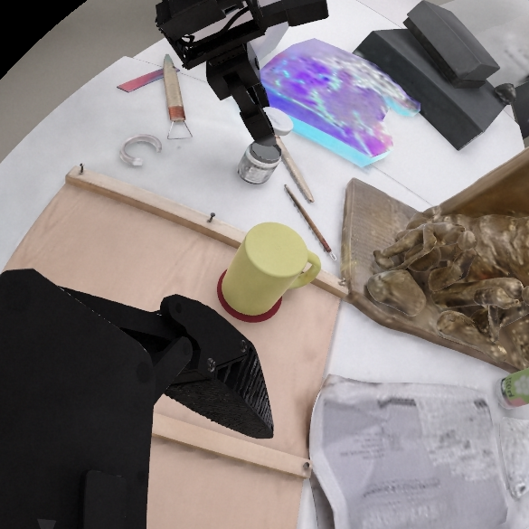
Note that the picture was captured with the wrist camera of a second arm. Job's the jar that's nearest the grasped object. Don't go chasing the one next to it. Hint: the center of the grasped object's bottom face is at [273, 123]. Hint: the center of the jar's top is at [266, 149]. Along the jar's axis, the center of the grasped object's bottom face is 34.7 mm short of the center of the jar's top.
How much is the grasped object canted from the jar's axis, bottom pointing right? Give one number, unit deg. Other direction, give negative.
-7

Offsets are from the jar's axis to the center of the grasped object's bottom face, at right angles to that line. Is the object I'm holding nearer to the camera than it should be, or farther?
It's farther than it should be.

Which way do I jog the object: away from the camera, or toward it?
toward
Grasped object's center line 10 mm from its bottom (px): [277, 118]
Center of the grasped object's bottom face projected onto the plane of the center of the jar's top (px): [263, 139]
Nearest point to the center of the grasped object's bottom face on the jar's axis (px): [276, 133]
